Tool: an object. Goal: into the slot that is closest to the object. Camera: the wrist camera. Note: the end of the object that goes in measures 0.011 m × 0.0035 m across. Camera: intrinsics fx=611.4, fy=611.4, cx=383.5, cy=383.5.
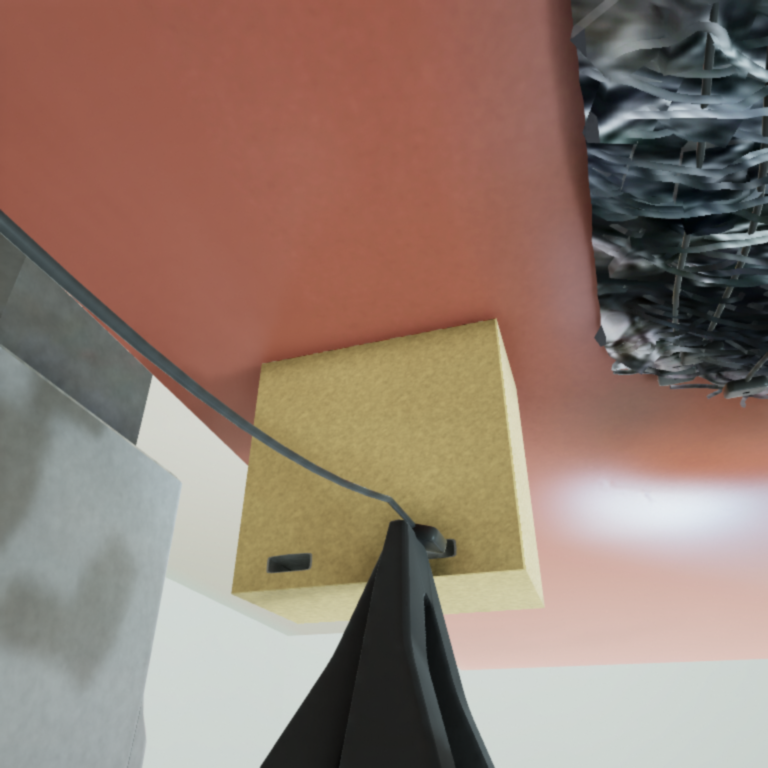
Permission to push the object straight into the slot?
No. Roll the object 15.5° anticlockwise, as seen from its tail end. Then slide it straight in.
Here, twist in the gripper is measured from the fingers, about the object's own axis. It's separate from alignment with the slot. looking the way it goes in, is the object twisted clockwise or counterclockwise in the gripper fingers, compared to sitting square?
clockwise
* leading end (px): (425, 544)
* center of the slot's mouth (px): (430, 549)
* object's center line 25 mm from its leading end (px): (390, 508)
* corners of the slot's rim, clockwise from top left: (406, 543), (453, 538), (454, 556), (406, 560)
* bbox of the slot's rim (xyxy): [406, 538, 454, 560]
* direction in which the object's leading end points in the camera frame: [0.33, 0.50, 0.80]
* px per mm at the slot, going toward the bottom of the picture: 4.2
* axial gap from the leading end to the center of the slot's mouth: 4.0 mm
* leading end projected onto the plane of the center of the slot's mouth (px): (429, 549)
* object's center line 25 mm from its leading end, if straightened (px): (392, 506)
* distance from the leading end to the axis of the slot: 0.2 mm
